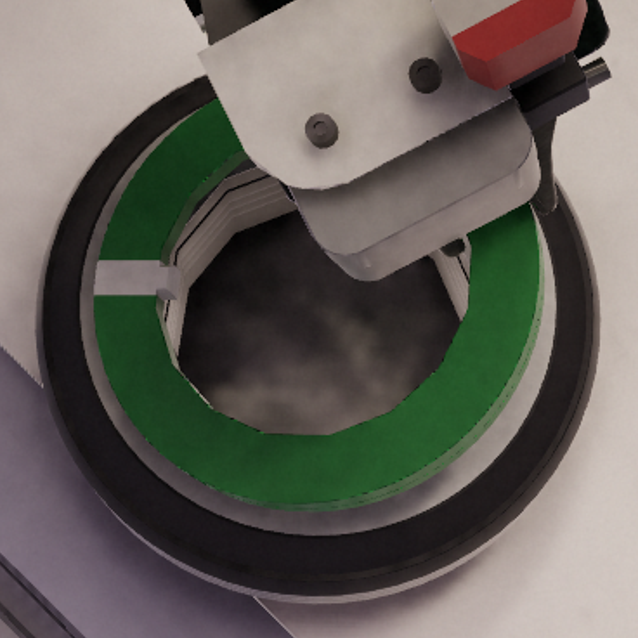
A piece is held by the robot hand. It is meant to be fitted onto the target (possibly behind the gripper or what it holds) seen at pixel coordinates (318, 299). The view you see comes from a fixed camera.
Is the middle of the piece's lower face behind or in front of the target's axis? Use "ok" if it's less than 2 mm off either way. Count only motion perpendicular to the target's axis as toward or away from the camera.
in front

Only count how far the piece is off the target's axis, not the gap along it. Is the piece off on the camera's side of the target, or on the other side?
the camera's side

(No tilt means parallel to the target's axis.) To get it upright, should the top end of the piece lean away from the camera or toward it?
toward

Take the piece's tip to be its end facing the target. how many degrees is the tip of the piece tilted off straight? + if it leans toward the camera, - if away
+2.5°

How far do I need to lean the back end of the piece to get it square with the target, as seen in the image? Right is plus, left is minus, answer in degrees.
13.7°

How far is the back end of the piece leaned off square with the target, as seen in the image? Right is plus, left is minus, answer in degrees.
-13.7°
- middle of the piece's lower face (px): (321, 291)
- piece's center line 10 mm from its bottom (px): (312, 279)
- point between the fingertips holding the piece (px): (507, 236)
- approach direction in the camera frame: [-0.03, 0.23, 0.97]
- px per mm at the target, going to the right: 3.5
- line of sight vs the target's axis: 16.2 degrees
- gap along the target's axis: 18.0 mm
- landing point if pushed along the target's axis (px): (321, 308)
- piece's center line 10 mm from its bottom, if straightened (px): (321, 280)
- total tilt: 13.9 degrees
